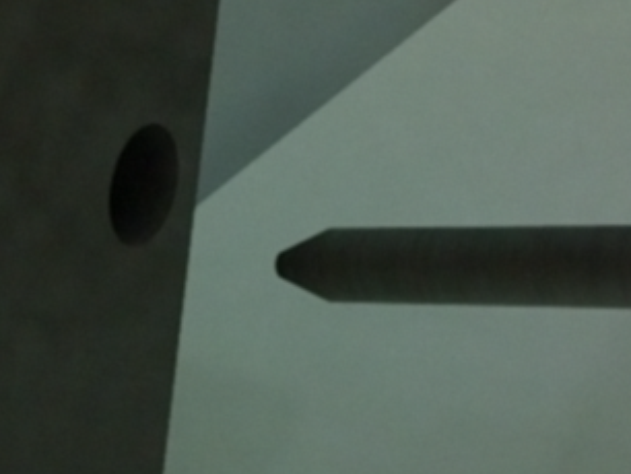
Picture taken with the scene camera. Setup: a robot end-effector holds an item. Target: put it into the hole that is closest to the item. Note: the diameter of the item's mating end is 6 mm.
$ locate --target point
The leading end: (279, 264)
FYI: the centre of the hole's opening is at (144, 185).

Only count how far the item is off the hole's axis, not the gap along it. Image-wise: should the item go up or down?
Up

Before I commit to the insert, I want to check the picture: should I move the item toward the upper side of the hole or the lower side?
Move it toward the upper side in the picture.

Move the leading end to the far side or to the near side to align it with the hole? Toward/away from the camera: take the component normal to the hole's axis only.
near side

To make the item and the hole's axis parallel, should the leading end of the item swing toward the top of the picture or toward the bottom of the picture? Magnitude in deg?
up, 12°

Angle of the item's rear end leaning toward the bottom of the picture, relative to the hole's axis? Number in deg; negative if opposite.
-12

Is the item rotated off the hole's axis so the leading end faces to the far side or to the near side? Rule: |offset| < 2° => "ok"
far side

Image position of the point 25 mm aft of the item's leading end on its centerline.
(574, 266)

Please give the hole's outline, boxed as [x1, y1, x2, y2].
[108, 123, 178, 246]

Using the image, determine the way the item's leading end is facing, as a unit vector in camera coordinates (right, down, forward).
[-0.84, -0.02, 0.54]

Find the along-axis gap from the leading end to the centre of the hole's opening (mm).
12.2 mm

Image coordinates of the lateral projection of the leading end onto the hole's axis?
(273, 215)

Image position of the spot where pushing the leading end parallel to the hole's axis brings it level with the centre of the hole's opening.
(153, 233)
